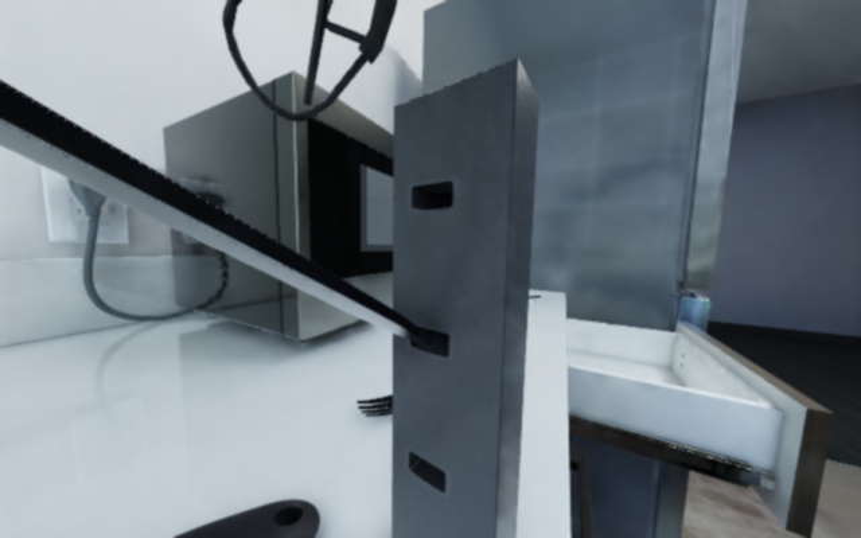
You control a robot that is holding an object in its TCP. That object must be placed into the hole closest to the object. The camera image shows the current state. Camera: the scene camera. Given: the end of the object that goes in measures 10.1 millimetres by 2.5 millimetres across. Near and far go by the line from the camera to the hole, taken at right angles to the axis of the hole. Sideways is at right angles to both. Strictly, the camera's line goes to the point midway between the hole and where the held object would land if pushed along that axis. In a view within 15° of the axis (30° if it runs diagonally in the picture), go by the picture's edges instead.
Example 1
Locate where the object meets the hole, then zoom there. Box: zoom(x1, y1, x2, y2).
zoom(350, 290, 490, 430)
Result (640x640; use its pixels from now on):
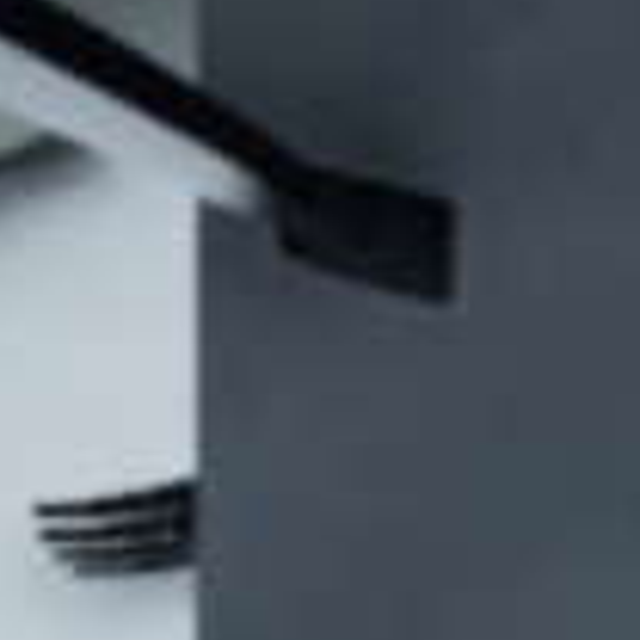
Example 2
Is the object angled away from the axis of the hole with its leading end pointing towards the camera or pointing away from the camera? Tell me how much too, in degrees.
23° away
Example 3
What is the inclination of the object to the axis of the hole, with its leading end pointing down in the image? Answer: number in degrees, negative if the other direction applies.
22
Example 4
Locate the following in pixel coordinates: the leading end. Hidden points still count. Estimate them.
(348, 234)
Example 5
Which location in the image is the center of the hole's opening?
(360, 231)
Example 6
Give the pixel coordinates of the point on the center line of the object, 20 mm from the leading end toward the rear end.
(197, 153)
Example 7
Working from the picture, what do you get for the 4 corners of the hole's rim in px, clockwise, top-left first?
(278, 157), (455, 200), (452, 313), (276, 258)
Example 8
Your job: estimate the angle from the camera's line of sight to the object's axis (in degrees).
29
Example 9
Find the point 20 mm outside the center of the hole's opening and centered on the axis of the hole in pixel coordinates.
(156, 332)
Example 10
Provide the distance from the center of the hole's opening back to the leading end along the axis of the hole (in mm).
1.7
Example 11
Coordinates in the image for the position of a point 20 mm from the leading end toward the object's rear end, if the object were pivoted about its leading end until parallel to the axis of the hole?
(136, 339)
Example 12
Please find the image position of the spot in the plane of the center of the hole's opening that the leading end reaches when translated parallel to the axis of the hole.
(362, 227)
